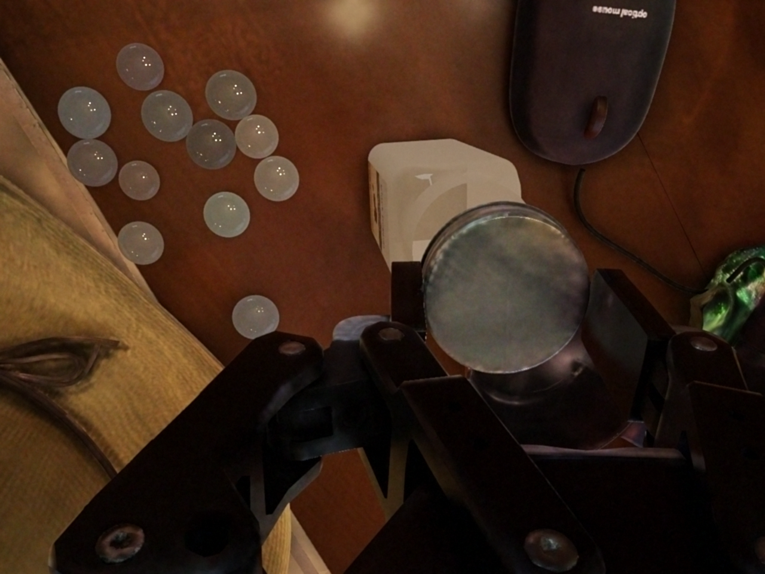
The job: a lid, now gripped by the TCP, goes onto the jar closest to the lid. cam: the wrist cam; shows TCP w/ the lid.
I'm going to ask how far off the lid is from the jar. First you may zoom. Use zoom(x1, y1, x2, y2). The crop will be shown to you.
zoom(320, 130, 590, 400)
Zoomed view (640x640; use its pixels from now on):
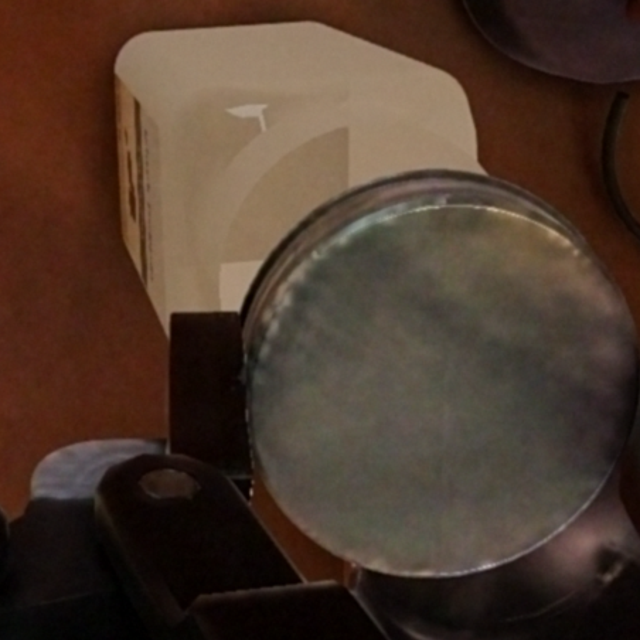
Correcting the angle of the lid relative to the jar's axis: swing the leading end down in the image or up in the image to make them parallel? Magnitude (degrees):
0°
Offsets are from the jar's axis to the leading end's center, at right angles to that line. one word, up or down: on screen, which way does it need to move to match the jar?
up
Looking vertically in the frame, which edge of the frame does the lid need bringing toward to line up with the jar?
The top edge
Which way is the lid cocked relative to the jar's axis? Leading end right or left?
right
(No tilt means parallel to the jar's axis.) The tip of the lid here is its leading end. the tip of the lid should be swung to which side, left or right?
left
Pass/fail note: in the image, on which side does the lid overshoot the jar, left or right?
Right
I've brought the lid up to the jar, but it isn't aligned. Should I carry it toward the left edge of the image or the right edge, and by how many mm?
The left edge, 1.2 mm
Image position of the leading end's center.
(423, 363)
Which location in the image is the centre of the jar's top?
(368, 276)
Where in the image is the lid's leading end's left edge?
(226, 364)
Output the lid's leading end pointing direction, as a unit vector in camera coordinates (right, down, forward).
[-0.01, -0.32, 0.95]
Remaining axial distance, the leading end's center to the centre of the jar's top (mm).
20.0 mm
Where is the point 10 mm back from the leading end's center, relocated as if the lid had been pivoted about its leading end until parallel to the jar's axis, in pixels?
(450, 393)
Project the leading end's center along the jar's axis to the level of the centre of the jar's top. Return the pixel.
(376, 312)
